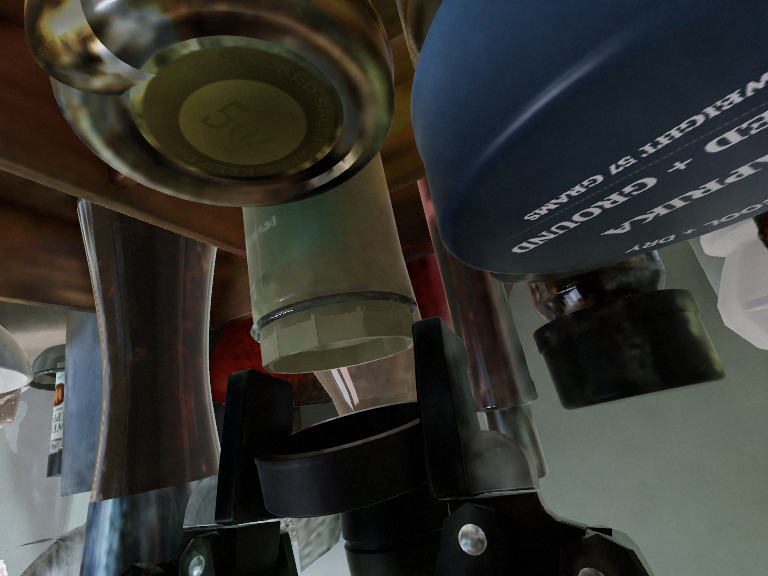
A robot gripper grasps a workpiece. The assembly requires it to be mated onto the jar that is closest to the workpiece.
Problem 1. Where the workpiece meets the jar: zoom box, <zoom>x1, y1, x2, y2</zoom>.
<zoom>240, 270, 530, 560</zoom>
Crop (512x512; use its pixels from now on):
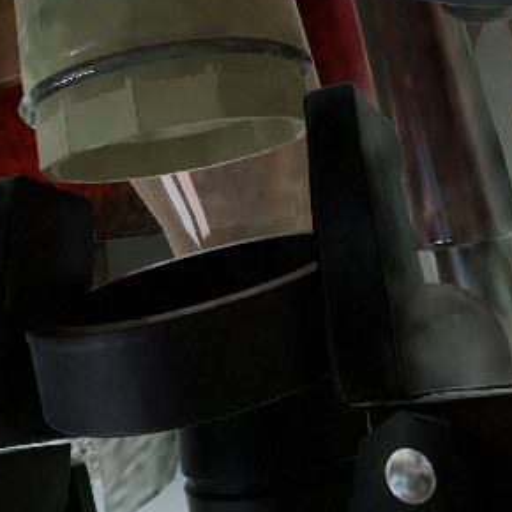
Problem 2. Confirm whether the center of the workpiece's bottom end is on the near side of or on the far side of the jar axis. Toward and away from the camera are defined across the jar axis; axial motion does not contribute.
Near side
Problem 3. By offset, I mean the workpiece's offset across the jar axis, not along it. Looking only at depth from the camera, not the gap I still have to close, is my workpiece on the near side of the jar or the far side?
It's on the near side.
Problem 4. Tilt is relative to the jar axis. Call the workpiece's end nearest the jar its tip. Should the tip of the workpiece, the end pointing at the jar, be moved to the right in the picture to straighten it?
Yes
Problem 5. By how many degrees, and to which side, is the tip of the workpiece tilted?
4° to the left
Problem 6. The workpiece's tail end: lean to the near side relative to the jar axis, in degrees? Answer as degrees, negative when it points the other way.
-10
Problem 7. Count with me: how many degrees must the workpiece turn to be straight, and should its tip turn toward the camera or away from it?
10 degrees, away from the camera.
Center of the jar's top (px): (179, 153)
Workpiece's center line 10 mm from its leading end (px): (215, 343)
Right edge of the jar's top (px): (311, 129)
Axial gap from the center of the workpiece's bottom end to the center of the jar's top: 19.1 mm
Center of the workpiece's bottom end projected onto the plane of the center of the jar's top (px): (179, 146)
